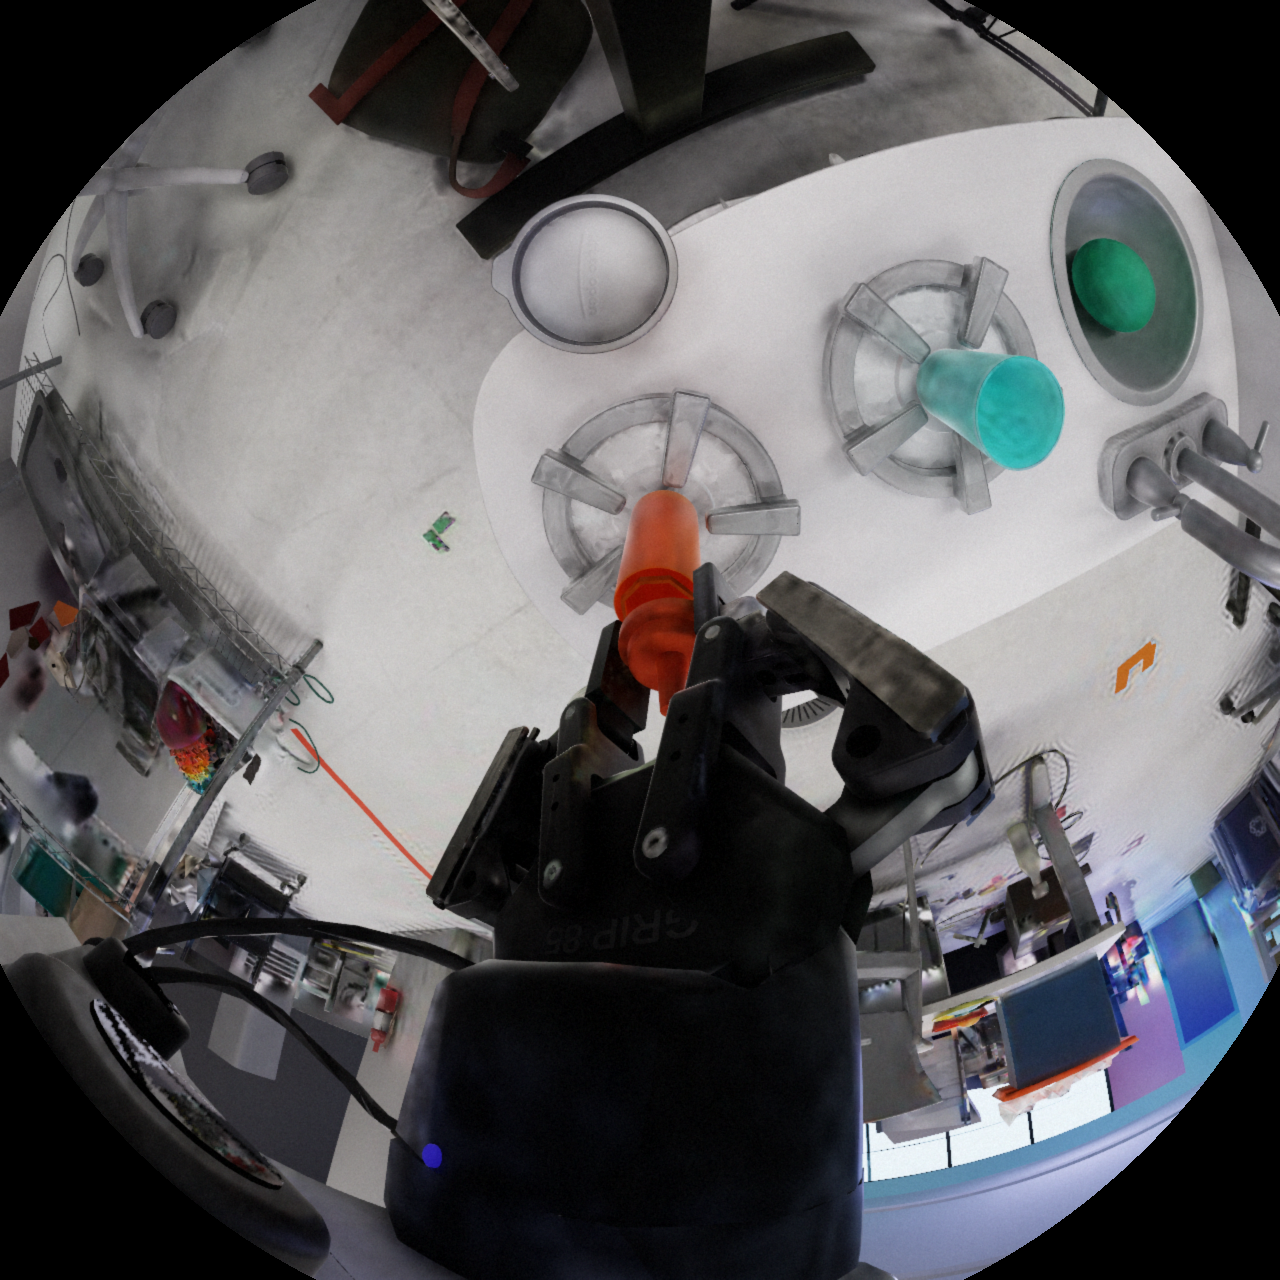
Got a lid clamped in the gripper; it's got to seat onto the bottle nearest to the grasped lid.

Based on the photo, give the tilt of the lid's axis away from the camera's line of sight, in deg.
41
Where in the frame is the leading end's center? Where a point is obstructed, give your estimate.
(672, 638)
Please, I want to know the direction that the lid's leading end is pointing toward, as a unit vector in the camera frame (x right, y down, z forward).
[0.06, -0.65, 0.76]
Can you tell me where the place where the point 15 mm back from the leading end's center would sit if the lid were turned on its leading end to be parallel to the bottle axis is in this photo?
(672, 668)
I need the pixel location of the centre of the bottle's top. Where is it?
(658, 611)
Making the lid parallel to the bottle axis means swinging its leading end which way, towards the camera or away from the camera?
Away
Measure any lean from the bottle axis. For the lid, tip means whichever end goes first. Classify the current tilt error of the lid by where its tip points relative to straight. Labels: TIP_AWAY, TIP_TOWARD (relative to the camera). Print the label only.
TIP_TOWARD
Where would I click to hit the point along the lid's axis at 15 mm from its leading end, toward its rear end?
(672, 670)
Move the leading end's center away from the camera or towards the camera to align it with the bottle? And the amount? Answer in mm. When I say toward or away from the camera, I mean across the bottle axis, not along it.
7.5 mm away
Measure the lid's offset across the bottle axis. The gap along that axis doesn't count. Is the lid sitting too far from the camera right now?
No
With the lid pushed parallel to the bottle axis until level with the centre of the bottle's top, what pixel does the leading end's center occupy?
(673, 595)
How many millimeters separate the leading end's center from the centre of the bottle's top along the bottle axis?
27.0 mm
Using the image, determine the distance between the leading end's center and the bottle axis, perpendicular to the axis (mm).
9.3
